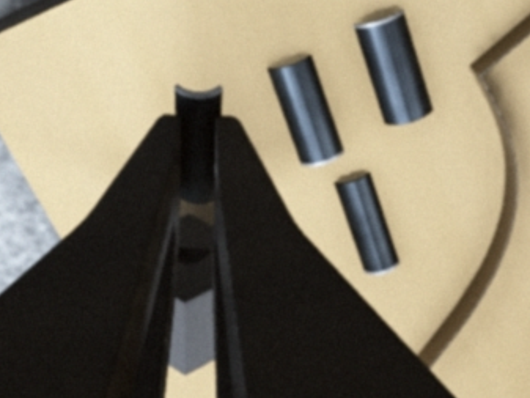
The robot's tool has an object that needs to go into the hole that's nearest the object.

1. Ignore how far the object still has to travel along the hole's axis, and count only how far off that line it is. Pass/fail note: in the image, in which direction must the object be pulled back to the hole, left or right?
Left
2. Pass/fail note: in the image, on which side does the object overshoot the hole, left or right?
Right
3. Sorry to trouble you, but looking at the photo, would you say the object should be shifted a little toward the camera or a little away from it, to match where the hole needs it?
toward
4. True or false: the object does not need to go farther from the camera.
True
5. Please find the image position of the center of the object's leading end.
(198, 198)
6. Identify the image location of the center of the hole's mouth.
(186, 255)
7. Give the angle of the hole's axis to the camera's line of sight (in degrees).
34
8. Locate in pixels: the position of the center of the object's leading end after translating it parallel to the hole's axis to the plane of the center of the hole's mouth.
(197, 231)
